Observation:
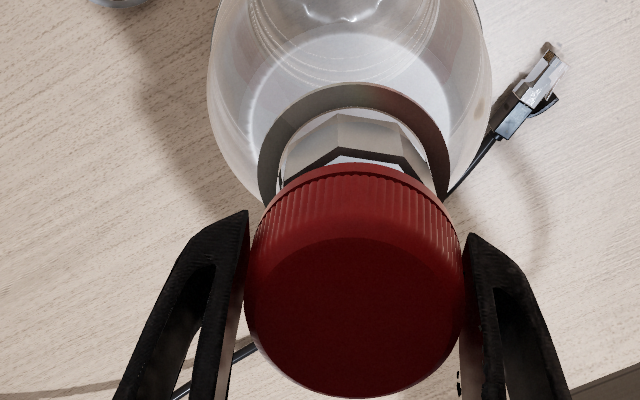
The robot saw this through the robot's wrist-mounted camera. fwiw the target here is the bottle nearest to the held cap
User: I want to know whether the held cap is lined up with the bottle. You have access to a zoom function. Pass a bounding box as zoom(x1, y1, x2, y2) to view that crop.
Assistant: zoom(180, 50, 530, 400)
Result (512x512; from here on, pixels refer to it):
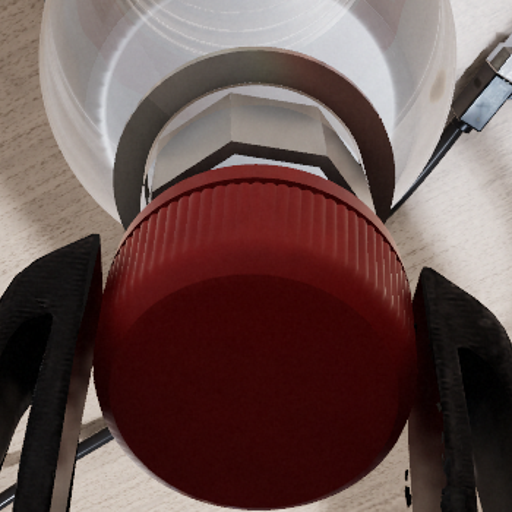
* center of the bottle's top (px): [257, 250]
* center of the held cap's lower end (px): [257, 297]
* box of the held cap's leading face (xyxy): [109, 164, 407, 416]
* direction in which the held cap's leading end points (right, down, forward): [0.07, -0.47, 0.88]
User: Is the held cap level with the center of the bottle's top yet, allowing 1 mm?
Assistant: no
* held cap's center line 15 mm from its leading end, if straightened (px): [262, 384]
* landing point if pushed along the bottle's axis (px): [256, 277]
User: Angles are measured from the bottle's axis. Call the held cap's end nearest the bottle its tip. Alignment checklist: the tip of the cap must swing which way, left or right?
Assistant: left
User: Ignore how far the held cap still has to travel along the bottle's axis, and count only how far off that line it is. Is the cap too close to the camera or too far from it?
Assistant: Too far
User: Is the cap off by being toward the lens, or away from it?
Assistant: Away from the lens, 3.3 mm.
